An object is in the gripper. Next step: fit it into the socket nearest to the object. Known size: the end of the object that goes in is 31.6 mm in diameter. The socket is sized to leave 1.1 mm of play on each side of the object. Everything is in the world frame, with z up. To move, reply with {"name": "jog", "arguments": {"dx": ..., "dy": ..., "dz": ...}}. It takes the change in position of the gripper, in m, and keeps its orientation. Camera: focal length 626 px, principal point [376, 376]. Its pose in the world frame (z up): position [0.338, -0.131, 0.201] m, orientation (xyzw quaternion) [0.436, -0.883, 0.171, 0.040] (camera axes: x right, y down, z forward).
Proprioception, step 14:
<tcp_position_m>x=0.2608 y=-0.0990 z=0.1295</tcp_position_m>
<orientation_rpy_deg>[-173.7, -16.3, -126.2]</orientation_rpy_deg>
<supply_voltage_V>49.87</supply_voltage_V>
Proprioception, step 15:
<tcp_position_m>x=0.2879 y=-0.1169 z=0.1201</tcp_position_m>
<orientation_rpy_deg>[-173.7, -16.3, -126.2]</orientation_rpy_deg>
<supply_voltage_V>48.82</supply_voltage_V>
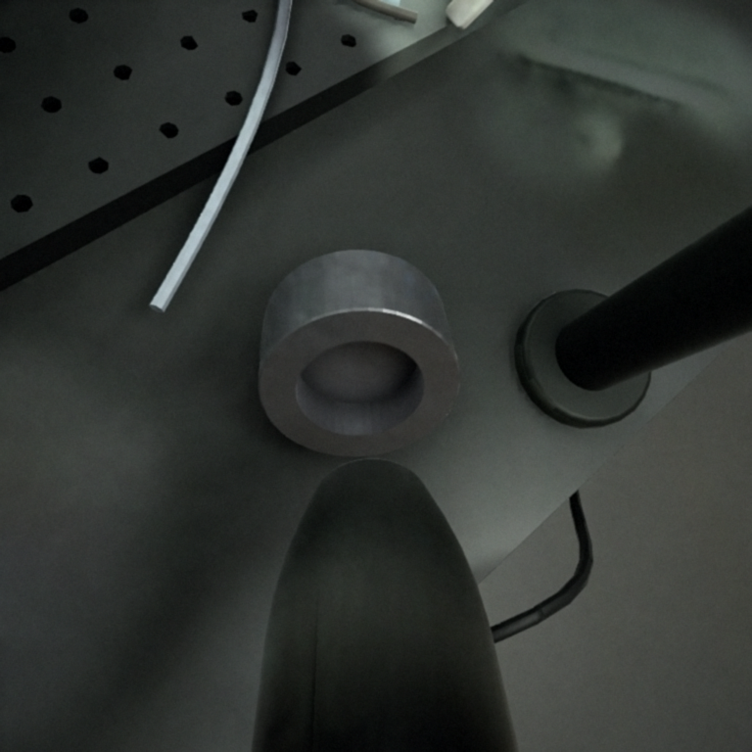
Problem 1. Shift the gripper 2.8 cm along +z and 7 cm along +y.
{"name": "jog", "arguments": {"dx": 0.0000, "dy": 0.0700, "dz": 0.0280}}
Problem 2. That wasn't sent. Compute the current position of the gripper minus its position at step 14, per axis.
x=0.0271 y=-0.0179 z=-0.0094
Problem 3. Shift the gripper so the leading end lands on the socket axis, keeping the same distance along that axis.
{"name": "jog", "arguments": {"dx": 0.0000, "dy": 0.0001, "dz": 0.0000}}
